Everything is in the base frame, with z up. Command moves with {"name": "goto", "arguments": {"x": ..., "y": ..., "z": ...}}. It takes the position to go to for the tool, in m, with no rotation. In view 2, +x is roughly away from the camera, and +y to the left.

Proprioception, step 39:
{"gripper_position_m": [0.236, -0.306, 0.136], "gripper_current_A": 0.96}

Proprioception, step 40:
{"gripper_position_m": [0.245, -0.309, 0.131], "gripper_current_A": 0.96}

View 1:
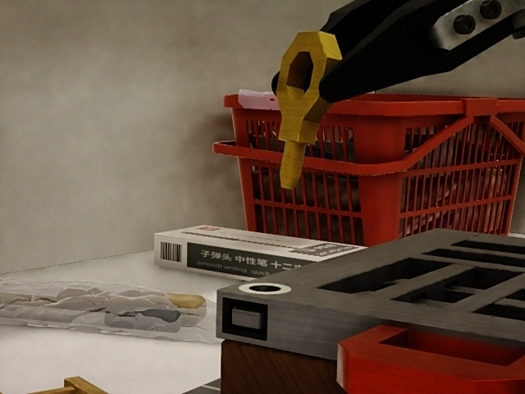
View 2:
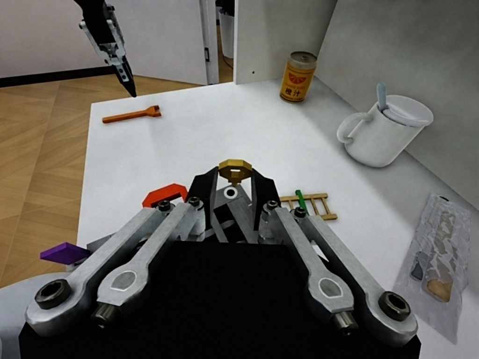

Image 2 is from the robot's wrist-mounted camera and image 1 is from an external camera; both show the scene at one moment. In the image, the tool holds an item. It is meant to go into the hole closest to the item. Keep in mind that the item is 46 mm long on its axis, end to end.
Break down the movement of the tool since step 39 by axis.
[0.009, -0.003, -0.005]
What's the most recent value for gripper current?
0.96 A
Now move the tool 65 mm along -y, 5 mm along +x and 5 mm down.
{"name": "goto", "arguments": {"x": 0.250, "y": -0.374, "z": 0.126}}
